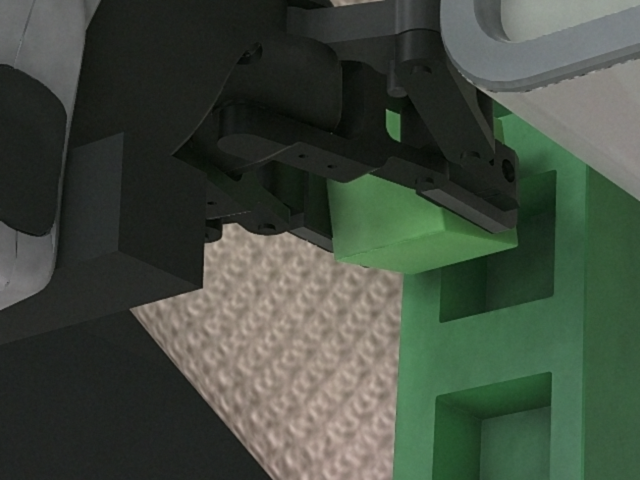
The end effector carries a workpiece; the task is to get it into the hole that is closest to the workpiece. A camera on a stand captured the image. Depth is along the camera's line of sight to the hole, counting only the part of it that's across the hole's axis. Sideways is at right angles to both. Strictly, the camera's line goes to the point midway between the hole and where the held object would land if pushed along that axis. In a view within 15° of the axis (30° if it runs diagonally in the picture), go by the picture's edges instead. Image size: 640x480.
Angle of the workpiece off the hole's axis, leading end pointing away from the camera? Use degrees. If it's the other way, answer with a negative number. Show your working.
Leading end at (456, 197)
30 mm back along its center line: (393, 183)
If it were straight, that would be at (390, 156)
The difference has a component of 13.8 px towards the camera
At about 2.64 px/mm, that's 13.8 / 2.64 = 5.2 mm
Its back end leans asin(5.2 / 30) = 10° that way, so its leading end points away from the camera
=> +10
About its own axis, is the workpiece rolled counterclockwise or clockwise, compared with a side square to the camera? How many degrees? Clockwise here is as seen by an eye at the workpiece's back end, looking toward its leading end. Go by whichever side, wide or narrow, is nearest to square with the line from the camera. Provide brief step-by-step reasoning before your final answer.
Across its leading end, its midline runs from (448, 135) to (464, 261)
Square to the camera, that would run from (471, 134) to (441, 261)
So it's rolled about 24° counterclockwise
=> 24° counterclockwise
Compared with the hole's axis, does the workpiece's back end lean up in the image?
no
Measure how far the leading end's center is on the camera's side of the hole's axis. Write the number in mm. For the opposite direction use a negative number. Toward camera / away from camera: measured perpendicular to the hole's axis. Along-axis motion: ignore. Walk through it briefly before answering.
Leading end at (456, 197), hole at (497, 246)
Gap along the axis ≈ 9.1 mm
Pushed straight in, it lands at (475, 209)
Its miss has a component of 37.9 px away from the camera
Scale that way ≈ 2.67 px/mm
Offset = 37.9 / 2.67 = 14.2 mm
=> -14.2
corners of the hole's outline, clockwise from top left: (444, 200), (556, 168), (553, 296), (438, 323)
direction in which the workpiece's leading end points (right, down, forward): [0.61, 0.11, 0.79]
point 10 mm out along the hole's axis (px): (476, 233)
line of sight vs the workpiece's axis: 35°
